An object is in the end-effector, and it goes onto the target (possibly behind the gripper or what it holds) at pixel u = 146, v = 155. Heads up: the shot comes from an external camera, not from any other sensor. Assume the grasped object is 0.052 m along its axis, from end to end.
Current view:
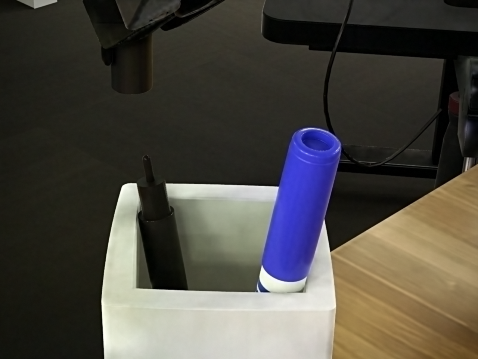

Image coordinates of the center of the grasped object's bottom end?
(132, 86)

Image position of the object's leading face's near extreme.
(132, 95)

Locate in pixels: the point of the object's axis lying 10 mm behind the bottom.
(131, 55)

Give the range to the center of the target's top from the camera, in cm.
32.6 cm

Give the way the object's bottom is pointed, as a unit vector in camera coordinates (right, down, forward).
[-0.03, 0.88, 0.48]

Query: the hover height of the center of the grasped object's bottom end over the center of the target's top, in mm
24.5

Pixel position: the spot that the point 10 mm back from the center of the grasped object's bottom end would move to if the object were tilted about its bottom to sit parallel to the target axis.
(131, 55)

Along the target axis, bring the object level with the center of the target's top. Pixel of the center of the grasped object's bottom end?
(133, 157)

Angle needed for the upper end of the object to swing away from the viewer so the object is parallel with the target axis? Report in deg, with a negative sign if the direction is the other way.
-1
